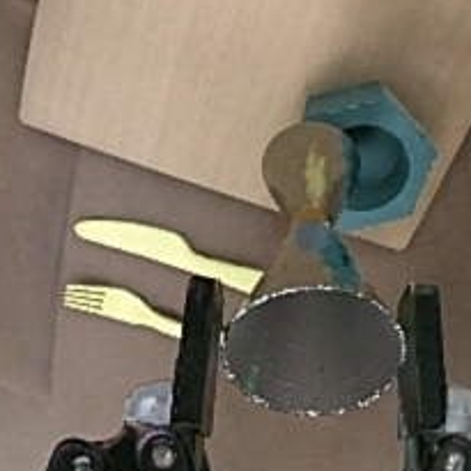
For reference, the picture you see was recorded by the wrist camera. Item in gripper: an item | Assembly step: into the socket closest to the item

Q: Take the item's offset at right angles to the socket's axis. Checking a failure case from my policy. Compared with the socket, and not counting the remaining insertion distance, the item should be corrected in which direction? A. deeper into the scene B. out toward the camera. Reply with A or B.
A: A
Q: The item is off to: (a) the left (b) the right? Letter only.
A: a
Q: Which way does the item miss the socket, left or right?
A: left
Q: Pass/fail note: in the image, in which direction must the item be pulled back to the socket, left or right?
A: Right
